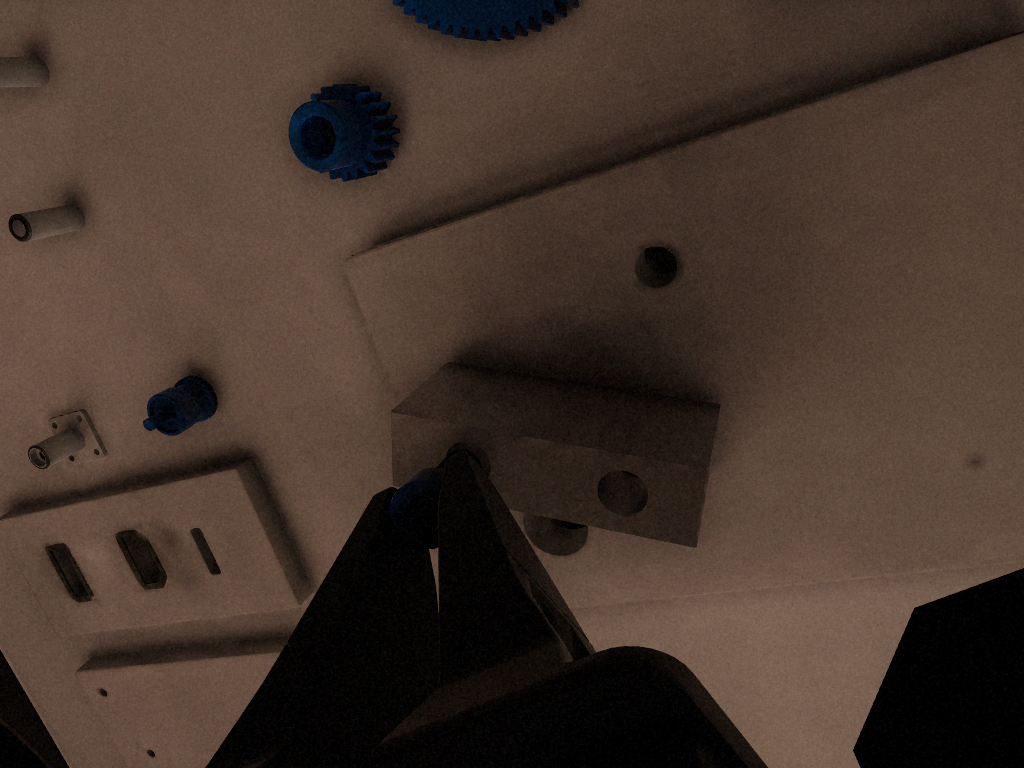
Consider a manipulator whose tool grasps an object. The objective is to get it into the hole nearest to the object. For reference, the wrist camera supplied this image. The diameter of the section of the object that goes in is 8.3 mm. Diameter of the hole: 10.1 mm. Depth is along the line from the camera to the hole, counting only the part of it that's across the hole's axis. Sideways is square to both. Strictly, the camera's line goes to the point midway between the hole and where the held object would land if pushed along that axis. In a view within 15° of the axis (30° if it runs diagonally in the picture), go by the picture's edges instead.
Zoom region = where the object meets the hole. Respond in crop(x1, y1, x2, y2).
crop(380, 400, 560, 580)
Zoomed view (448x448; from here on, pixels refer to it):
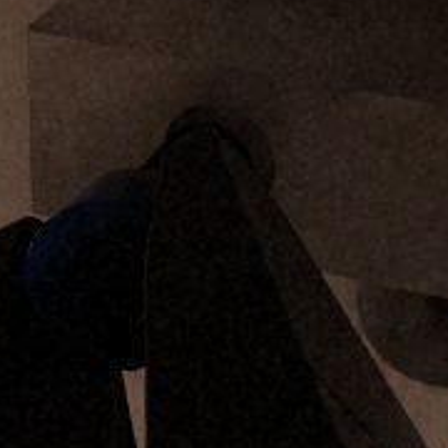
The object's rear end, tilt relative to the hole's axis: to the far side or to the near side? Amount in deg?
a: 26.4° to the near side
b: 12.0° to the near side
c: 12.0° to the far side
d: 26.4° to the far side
b
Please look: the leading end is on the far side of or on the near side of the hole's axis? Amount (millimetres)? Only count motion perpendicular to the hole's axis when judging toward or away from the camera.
Far side, 1 mm
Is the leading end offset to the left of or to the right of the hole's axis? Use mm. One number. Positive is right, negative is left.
0
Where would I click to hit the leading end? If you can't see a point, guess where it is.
[206, 168]
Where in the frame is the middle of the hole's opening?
[218, 158]
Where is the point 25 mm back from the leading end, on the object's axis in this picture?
[119, 271]
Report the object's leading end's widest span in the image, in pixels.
98 px
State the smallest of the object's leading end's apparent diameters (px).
90 px
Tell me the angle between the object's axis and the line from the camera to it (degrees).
22.6°
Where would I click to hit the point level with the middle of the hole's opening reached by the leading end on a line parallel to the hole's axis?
[212, 160]
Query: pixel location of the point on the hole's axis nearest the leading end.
[212, 165]
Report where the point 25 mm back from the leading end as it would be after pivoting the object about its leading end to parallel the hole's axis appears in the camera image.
[82, 321]
